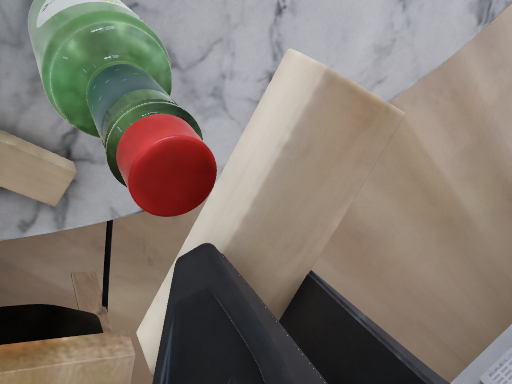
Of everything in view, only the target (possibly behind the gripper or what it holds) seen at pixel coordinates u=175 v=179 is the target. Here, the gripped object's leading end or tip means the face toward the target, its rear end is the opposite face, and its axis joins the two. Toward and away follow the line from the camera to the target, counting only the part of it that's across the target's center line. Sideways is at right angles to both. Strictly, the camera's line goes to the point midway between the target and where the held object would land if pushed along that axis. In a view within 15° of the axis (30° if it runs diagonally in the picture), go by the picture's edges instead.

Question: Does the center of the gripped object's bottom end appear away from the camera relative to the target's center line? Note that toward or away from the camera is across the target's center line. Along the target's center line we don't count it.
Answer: Yes

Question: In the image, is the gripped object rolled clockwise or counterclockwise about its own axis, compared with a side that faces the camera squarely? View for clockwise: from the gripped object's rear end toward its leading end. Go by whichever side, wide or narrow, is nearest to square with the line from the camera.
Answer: Counterclockwise

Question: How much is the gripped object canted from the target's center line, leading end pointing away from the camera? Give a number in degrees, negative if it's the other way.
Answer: 0.1

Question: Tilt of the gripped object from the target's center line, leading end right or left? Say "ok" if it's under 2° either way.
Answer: ok

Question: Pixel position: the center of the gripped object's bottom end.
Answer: x=248, y=214

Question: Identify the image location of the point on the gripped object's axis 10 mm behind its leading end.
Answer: x=267, y=236

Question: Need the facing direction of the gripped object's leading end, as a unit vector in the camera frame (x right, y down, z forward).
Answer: [-0.43, -0.46, 0.78]

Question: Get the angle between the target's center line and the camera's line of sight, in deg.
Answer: 32.0°

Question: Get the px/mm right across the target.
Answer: 4.1
